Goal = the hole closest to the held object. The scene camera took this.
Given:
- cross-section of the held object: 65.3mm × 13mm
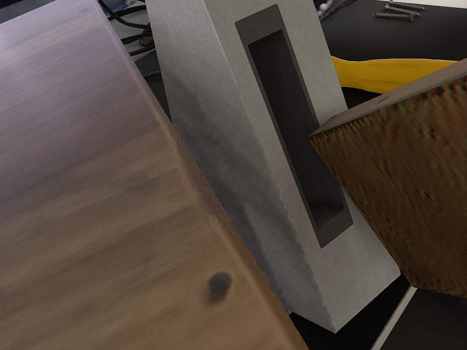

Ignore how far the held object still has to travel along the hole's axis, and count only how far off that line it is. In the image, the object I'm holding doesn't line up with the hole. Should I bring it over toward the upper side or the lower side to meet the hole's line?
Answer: upper

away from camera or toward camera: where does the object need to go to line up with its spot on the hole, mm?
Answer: toward camera, 25.3 mm

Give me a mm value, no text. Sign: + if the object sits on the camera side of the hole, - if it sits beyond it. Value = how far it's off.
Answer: -25.3

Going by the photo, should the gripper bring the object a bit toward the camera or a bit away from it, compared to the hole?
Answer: A bit toward the camera, 25.3 mm.

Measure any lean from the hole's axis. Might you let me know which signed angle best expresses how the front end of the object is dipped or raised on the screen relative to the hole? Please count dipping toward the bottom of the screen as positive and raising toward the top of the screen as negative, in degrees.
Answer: +8°

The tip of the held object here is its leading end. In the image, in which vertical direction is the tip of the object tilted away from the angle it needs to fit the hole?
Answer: Down

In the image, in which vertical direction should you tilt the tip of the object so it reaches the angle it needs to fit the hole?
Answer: Up

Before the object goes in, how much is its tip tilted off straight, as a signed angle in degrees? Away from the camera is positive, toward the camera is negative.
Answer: +13°

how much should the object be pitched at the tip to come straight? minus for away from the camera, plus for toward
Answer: +13°

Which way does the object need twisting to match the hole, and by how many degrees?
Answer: Clockwise, 8°
